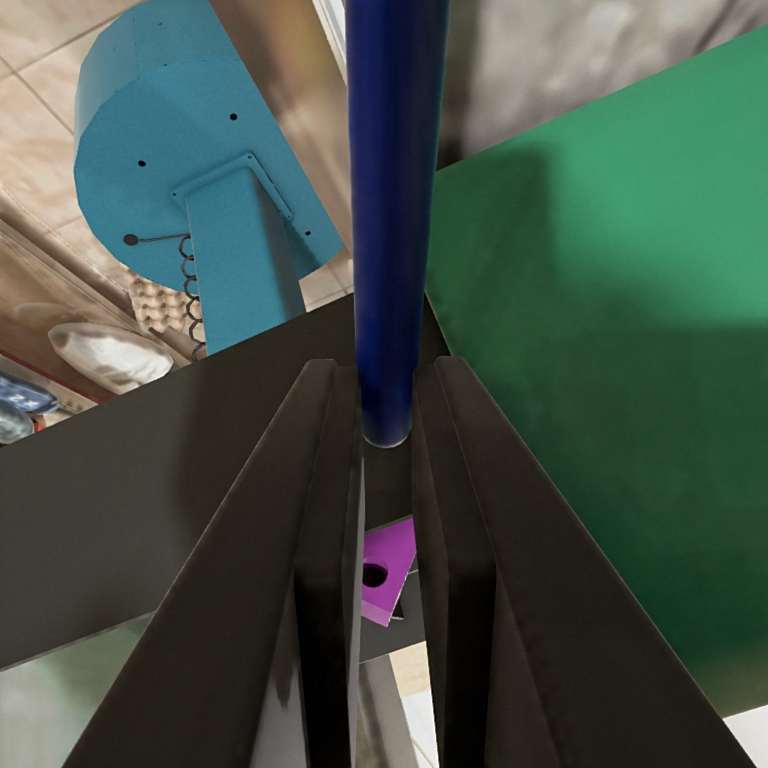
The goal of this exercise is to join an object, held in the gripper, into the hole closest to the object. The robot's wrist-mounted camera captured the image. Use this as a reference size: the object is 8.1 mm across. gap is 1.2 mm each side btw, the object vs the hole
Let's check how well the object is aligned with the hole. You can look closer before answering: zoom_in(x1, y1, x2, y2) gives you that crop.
zoom_in(130, 320, 560, 750)
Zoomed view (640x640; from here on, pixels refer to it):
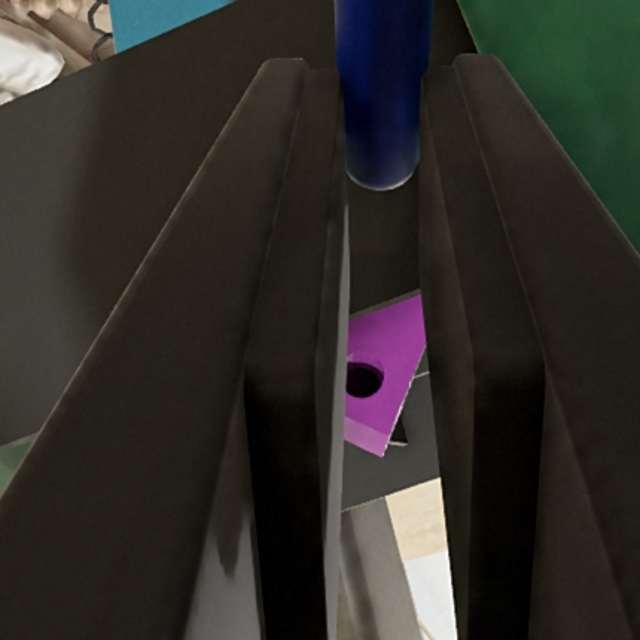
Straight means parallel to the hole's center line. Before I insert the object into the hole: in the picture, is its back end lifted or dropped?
Lifted
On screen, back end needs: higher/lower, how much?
Lower, 10°
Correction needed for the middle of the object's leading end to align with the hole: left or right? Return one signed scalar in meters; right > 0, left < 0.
+0.0005
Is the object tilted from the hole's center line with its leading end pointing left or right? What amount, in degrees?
1° right
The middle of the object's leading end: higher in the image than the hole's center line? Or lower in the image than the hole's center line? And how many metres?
0.0042 m lower
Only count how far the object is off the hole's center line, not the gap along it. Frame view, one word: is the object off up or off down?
down
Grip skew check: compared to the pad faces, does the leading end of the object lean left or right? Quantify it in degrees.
1° left
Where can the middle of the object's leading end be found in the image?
[379, 167]
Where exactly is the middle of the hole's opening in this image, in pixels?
[361, 374]
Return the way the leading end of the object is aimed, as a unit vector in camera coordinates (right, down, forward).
[-0.02, 0.66, 0.75]
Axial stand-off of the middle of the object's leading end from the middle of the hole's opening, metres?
Hard to tell when looking along the axis: roughly 0.1050 to 0.1260 m. A look from the side would settle it.
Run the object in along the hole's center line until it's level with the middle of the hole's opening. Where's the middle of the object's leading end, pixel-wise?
[359, 393]
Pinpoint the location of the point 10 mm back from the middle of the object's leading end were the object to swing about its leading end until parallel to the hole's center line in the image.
[383, 119]
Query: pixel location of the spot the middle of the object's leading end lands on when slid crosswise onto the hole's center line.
[384, 131]
